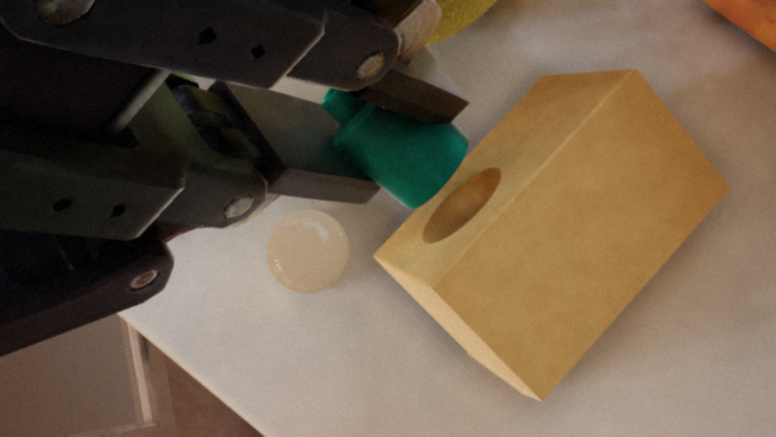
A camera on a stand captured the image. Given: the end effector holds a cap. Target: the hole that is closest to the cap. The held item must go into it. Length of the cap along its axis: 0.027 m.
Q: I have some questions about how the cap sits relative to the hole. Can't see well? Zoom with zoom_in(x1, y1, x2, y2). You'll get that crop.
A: zoom_in(270, 70, 570, 370)
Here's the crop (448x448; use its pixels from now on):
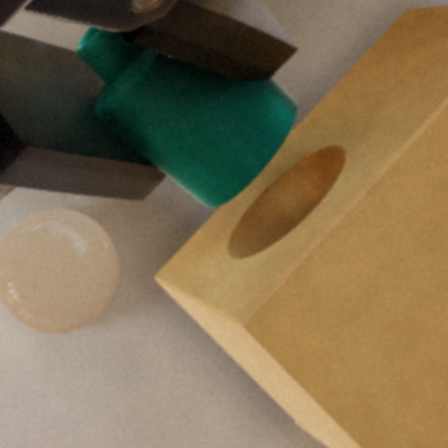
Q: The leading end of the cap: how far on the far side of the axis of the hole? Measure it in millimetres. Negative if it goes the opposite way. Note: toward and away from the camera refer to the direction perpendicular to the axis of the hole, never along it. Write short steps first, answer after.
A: Leading end at [254, 156], hole at [286, 201]
Gap along the axis ≈ 5.6 mm
Pushed straight in, it lands at [281, 185]
Its miss has a component of 15.1 px farther from the camera
Scale that way ≈ 2.54 px/mm
Offset = 15.1 / 2.54 = 5.9 mm
So: 5.9
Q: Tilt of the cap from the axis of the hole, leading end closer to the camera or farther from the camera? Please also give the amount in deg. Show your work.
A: Leading end at [254, 156]
20 mm back along its center line: [143, 57]
If it were straight, that would be at [153, 47]
The difference has a component of 0.6 px farther from the camera
At about 1.53 px/mm, that's 0.6 / 1.53 = 0.4 mm
Its rear end leans asin(0.4 / 20) = 1° that way, so its leading end points closer to the camera
So: 1° closer
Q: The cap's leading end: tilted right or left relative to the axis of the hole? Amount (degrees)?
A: 5° right
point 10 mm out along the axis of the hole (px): [236, 147]
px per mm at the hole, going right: 7.7
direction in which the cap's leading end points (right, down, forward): [0.73, 0.62, 0.27]
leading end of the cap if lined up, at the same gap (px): [258, 171]
